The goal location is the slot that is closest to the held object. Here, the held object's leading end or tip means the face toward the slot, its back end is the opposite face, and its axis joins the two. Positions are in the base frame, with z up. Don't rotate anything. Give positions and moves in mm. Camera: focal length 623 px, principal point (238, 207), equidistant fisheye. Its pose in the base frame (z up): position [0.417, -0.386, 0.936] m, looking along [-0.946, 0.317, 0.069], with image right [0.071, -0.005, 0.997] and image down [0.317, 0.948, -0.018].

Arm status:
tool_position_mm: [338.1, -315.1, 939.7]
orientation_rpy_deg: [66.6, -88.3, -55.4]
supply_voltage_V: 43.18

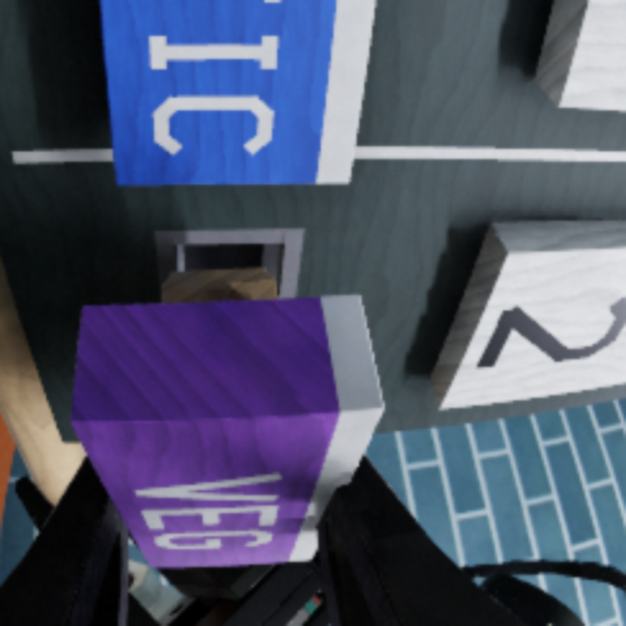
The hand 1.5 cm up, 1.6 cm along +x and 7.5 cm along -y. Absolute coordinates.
[354.1, -390.1, 954.7]
